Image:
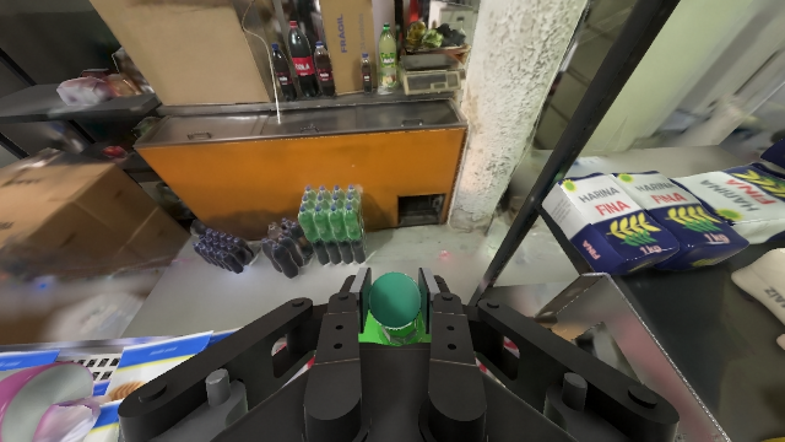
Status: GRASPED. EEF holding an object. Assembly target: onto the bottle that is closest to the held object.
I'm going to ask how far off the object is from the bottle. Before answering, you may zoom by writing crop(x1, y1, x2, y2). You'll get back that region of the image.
crop(340, 230, 470, 360)
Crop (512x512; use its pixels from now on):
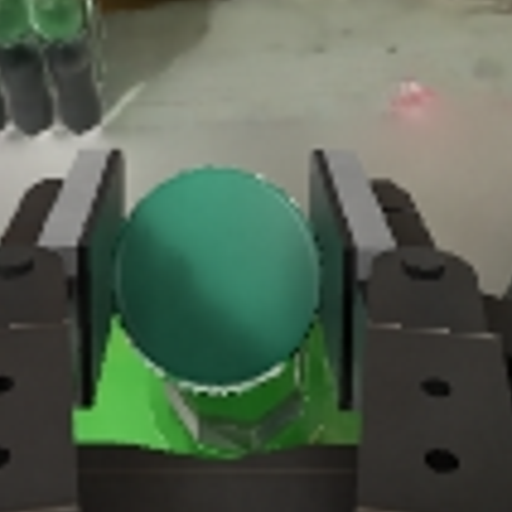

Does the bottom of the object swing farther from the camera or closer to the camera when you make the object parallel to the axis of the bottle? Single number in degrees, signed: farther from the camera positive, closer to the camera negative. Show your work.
Bottom at [216, 284]
10 mm back along its center line: [216, 276]
If it were straight, that would be at [215, 256]
The difference has a component of 19.1 px closer to the camera
At about 6.43 px/mm, that's 19.1 / 6.43 = 3.0 mm
Its rear end leans asin(3.0 / 10) = 17° that way, so its bottom points farther from the camera
Answer: -17

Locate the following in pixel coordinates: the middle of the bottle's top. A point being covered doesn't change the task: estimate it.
[237, 351]

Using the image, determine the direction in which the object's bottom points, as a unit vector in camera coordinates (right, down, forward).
[0.01, 0.43, 0.91]

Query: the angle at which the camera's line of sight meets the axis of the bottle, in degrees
20

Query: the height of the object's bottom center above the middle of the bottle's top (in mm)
21.9

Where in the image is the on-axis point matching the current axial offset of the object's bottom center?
[237, 299]

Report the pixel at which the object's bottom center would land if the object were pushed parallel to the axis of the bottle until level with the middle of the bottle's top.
[218, 338]
